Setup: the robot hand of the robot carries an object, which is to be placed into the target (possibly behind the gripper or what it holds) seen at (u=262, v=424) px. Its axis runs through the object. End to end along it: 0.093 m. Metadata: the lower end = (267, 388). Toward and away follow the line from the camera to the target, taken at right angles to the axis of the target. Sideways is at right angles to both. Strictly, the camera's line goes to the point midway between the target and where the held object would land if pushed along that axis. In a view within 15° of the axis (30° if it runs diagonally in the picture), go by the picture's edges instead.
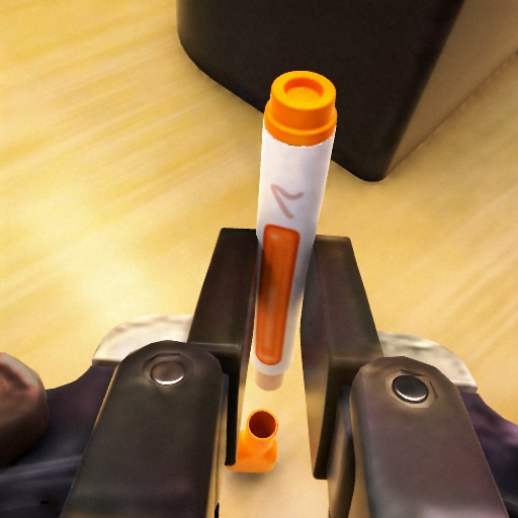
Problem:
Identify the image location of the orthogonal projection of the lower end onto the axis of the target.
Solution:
(277, 384)
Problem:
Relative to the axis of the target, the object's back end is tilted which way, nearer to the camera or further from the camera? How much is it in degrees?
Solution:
further, 2 degrees
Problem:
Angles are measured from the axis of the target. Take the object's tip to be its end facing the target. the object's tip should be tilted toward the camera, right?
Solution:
no
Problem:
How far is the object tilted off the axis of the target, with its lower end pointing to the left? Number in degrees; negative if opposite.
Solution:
-5
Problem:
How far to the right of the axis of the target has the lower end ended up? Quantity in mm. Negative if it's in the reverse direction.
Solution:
-2.2
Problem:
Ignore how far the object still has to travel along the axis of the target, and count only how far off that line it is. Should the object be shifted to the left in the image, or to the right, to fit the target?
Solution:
It should be shifted to the right.
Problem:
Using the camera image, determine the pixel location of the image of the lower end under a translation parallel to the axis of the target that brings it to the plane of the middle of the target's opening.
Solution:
(253, 428)
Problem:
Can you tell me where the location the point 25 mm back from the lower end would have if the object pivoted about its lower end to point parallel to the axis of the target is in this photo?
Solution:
(281, 349)
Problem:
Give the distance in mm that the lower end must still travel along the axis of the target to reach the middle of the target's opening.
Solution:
35.3 mm
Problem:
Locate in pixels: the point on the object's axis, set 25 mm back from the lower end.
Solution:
(273, 342)
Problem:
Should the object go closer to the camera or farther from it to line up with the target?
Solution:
Farther
